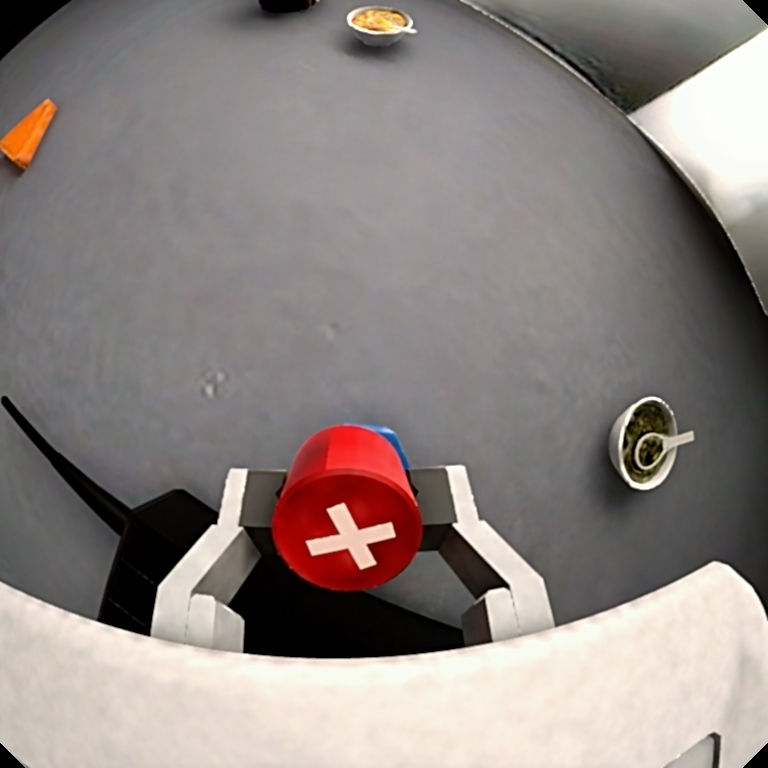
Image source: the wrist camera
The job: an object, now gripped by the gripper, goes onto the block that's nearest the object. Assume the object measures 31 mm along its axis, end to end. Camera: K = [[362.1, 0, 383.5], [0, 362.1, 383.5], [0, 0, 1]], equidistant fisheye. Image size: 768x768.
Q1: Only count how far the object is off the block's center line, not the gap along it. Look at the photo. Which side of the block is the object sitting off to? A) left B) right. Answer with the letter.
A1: A

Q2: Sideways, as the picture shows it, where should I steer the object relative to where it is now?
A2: Further right

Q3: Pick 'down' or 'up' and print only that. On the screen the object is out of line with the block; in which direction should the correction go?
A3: down

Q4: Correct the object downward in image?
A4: Yes

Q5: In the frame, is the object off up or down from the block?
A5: up

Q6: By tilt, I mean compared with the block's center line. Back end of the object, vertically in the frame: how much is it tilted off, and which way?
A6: 13°, down
